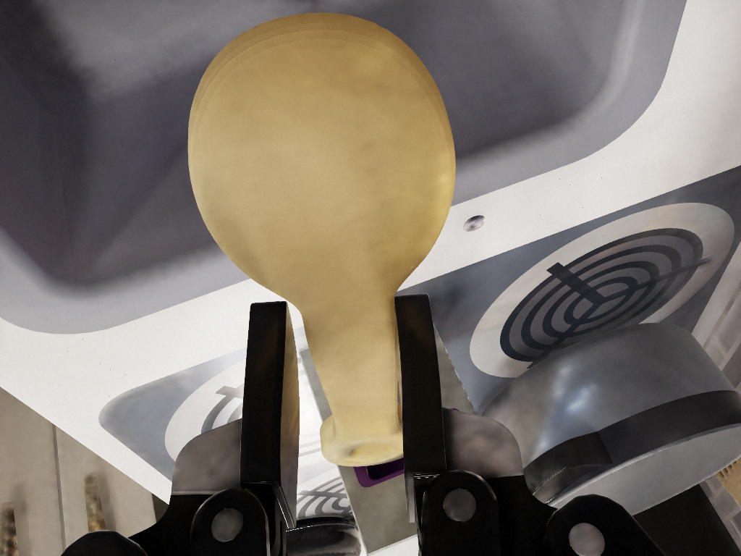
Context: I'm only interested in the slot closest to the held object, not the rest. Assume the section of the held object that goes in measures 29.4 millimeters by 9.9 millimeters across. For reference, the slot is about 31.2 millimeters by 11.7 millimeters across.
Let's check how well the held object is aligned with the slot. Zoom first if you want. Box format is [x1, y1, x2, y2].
[230, 270, 510, 550]
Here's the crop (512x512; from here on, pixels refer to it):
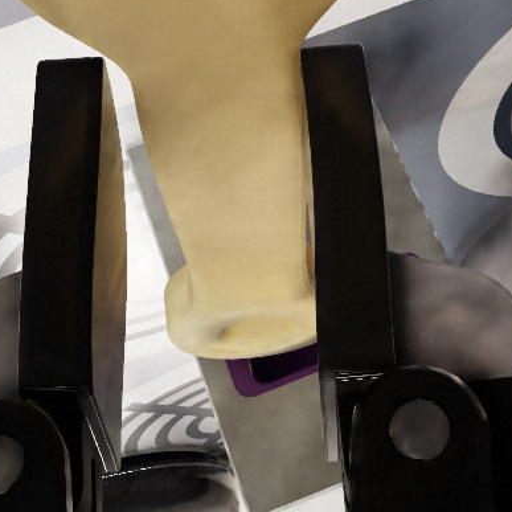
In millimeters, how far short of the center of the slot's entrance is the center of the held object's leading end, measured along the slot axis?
1.8 mm
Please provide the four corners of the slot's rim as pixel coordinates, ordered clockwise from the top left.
(234, 324), (400, 260), (427, 320), (256, 387)
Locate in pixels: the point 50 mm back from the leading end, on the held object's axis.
(242, 211)
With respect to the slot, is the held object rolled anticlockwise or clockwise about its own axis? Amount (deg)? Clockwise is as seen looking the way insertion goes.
Clockwise, 12.3°
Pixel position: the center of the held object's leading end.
(260, 332)
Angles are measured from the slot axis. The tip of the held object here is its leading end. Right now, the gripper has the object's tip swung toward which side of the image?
Left
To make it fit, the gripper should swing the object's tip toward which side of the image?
Right
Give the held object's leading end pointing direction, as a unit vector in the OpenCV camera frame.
[0.05, 0.54, 0.84]
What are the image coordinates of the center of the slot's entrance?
(330, 322)
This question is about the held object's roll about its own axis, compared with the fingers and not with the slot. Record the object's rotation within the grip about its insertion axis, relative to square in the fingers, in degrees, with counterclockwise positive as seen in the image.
+3.9°
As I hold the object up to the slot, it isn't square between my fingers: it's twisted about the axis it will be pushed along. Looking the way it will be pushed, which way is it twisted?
Counterclockwise
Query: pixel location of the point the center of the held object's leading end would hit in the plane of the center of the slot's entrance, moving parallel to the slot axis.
(261, 335)
